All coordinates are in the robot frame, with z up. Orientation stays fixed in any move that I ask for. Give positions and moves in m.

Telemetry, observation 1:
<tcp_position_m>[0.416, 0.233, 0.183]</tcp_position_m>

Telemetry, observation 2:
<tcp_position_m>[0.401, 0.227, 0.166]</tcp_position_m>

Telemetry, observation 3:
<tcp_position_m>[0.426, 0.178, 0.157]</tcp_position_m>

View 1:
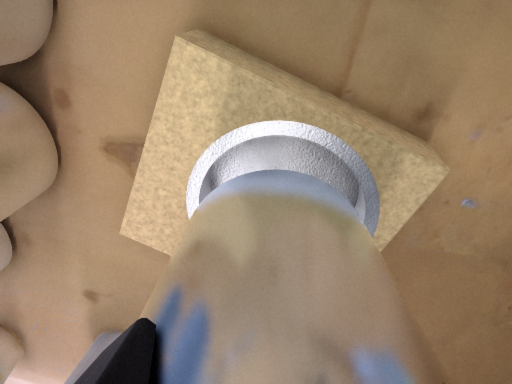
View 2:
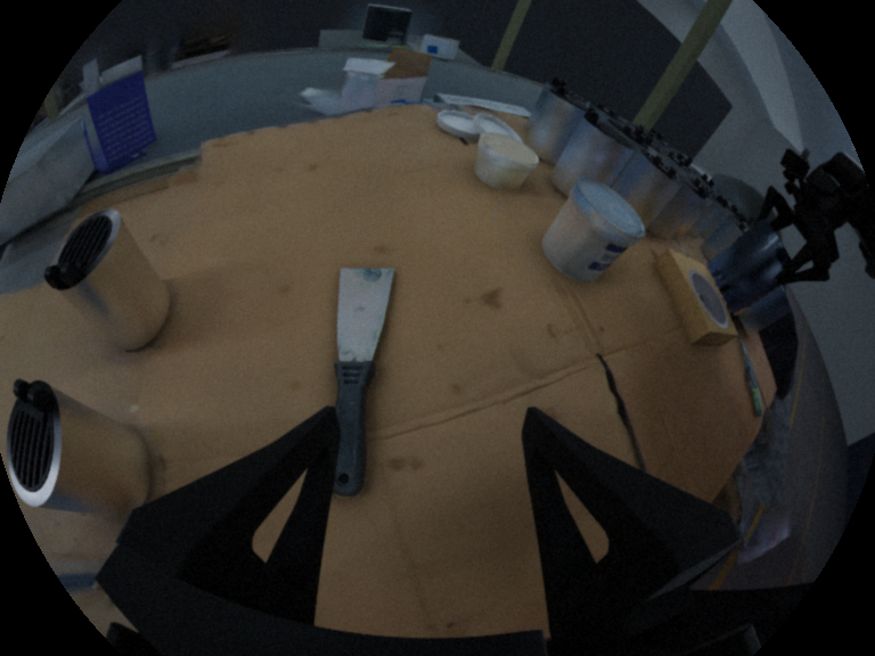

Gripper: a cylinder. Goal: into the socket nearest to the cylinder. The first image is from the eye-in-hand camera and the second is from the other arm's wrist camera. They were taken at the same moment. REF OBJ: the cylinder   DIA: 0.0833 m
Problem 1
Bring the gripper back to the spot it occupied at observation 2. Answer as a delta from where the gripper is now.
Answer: [-0.025, 0.049, 0.009]
